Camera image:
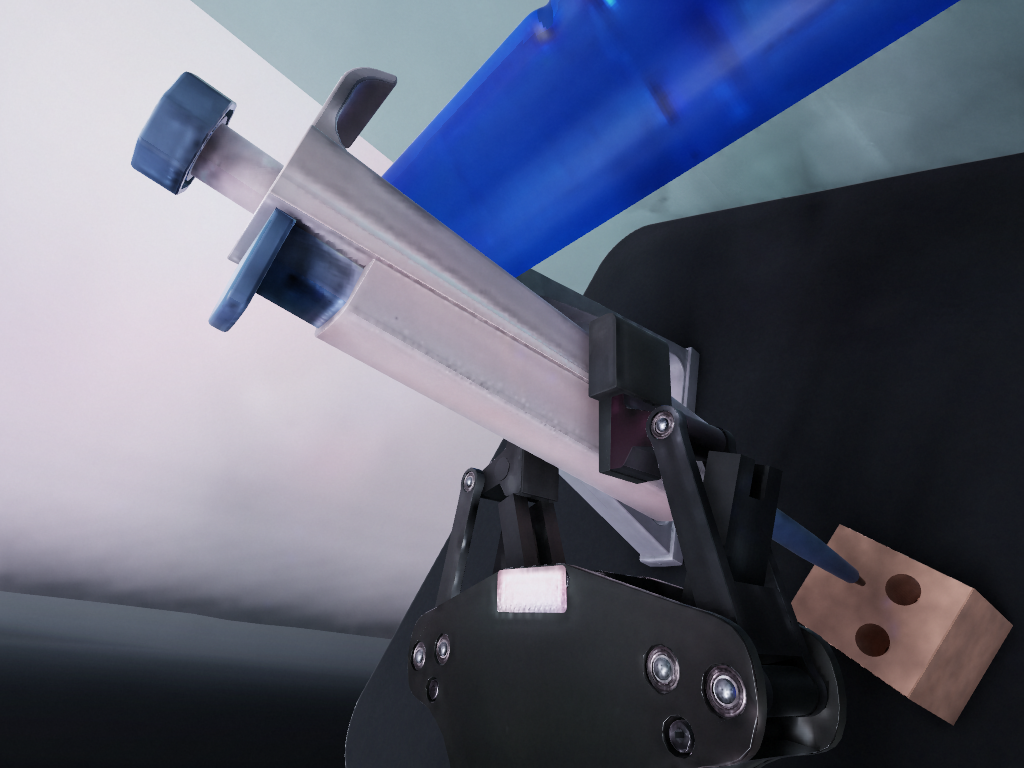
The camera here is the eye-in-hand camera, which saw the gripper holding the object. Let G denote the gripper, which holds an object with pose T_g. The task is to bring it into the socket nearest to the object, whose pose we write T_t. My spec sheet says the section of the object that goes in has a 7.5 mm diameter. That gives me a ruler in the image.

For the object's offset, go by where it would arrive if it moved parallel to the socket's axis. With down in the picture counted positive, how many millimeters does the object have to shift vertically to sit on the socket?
-6 mm
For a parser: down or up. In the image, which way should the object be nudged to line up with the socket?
up
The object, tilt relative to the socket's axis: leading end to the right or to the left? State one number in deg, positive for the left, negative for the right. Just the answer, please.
-1
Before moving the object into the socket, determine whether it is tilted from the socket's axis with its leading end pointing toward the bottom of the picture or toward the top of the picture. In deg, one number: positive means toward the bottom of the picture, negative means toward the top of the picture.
-1
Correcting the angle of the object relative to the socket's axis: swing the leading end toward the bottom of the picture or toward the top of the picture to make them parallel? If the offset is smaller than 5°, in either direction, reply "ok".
ok
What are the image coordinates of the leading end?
(861, 582)
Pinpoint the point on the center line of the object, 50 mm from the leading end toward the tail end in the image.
(791, 535)
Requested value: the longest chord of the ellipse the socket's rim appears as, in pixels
36 px
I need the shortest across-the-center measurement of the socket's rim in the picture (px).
31 px
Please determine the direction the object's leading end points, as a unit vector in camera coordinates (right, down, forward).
[0.74, 0.47, 0.47]
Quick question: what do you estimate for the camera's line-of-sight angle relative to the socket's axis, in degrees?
25°
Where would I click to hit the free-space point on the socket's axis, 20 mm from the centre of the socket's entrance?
(881, 571)
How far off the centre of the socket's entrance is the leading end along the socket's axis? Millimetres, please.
30 mm
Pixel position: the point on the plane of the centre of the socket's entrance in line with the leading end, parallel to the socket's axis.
(895, 608)
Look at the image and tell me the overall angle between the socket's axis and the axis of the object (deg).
2°
